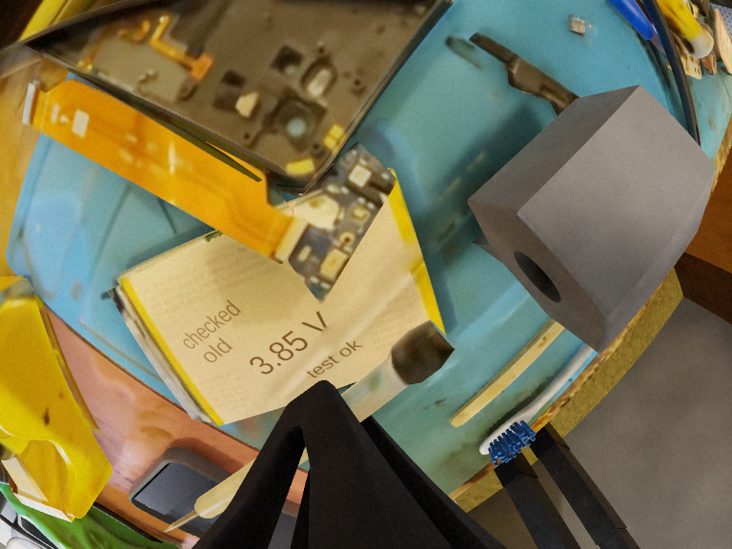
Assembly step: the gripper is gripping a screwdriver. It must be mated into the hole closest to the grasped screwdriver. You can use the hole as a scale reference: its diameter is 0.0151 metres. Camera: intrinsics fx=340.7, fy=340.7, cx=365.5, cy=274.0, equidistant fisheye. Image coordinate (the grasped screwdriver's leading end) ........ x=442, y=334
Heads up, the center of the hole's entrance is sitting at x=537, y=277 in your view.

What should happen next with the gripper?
Move the screwdriver 4.9 mm toward the bottom of the picture and 2.8 mm to the near side. Then guide it straight in.
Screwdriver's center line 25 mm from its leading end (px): x=361, y=400
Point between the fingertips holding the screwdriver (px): x=326, y=406
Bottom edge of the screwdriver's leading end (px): x=456, y=350
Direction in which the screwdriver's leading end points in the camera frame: [0.73, -0.67, -0.12]
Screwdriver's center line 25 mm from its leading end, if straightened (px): x=361, y=399
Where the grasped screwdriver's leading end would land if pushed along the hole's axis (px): x=520, y=262
